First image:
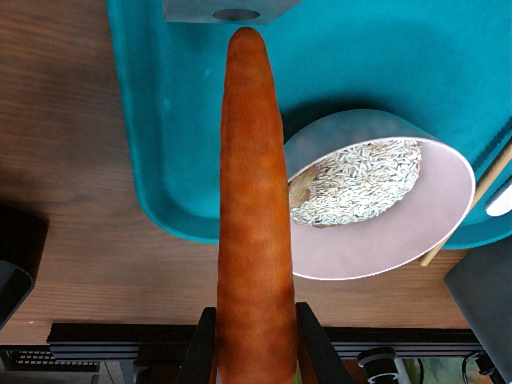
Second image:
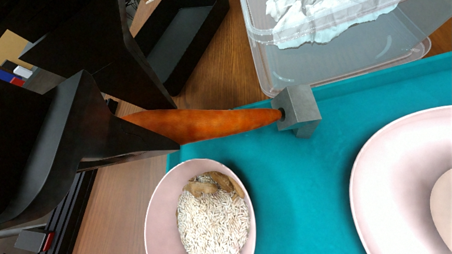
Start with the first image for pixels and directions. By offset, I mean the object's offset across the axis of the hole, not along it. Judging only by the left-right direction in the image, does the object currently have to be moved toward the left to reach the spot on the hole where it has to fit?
Yes
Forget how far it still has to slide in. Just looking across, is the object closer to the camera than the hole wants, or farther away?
closer
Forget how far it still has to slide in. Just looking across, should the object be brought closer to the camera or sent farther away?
farther away
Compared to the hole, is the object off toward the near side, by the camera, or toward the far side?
Toward the near side, 4.8 mm.
